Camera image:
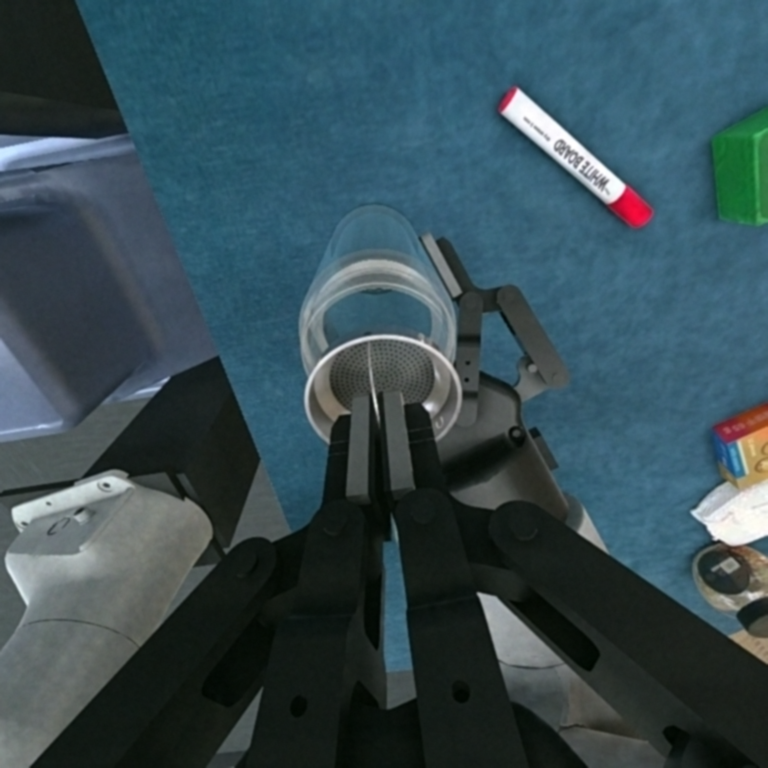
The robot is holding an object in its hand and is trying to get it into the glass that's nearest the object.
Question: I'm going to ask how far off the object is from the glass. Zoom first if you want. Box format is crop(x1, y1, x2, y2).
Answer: crop(230, 200, 510, 480)
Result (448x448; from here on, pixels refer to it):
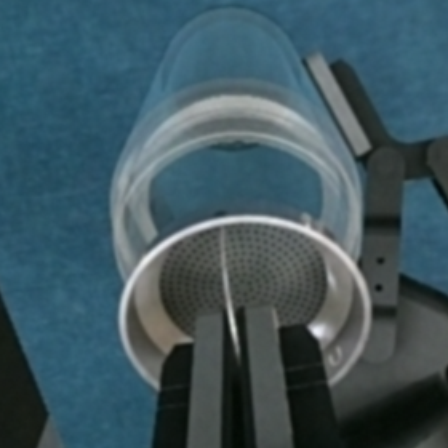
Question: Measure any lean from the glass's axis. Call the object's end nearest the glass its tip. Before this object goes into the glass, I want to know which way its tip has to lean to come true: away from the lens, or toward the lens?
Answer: Away from the lens
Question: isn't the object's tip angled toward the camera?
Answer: yes
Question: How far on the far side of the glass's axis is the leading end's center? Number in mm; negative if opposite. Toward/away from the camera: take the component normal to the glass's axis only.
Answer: -0.6
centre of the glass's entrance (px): [238, 251]
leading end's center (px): [243, 287]
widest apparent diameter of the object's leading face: 189 px
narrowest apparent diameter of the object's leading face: 156 px
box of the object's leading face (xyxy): [149, 201, 337, 358]
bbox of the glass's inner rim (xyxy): [126, 142, 348, 339]
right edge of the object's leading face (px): [337, 282]
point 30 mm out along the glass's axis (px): [241, 317]
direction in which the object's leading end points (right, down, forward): [-0.04, -0.58, 0.82]
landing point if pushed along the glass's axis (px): [241, 248]
